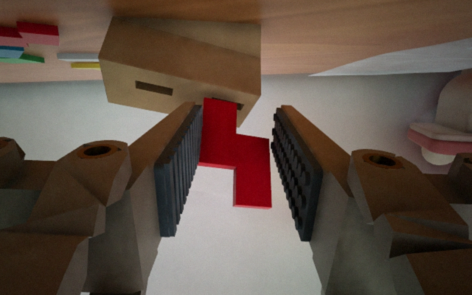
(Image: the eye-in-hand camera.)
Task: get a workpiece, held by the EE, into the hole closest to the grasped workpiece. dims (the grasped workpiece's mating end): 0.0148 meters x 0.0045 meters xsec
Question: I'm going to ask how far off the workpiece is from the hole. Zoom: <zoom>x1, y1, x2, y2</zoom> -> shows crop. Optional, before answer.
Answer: <zoom>120, 30, 300, 210</zoom>
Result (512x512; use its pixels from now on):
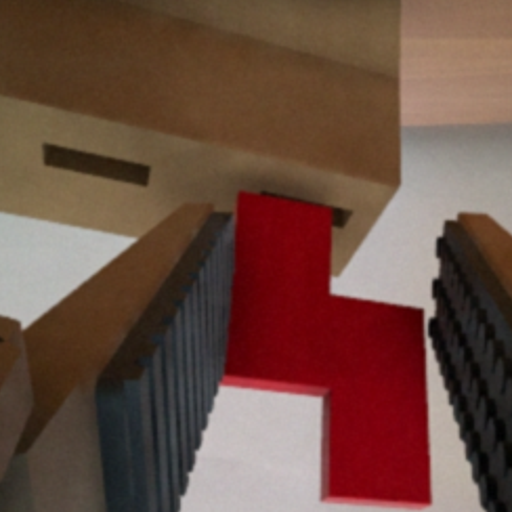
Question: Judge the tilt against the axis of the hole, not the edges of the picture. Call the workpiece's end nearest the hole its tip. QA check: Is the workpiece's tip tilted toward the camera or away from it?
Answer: The tip is tilted 2° toward the camera.
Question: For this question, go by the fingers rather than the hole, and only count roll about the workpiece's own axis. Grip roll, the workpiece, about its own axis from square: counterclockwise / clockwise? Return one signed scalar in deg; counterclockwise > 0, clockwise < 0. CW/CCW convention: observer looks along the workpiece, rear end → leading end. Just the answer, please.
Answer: -16
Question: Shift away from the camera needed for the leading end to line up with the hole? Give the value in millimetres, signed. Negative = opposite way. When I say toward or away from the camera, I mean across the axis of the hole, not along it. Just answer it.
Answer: 6
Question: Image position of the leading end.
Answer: [283, 206]
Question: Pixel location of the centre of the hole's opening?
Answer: [303, 210]
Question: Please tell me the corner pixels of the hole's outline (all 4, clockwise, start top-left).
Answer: [261, 190], [353, 211], [343, 228], [253, 209]
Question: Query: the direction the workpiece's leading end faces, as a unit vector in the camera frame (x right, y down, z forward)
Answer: [0.02, -0.91, 0.41]
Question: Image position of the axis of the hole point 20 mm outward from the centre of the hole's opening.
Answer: [297, 317]
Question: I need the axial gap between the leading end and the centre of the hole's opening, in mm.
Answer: 4
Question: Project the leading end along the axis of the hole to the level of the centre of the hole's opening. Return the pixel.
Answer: [284, 187]
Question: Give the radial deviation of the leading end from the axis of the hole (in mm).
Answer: 7
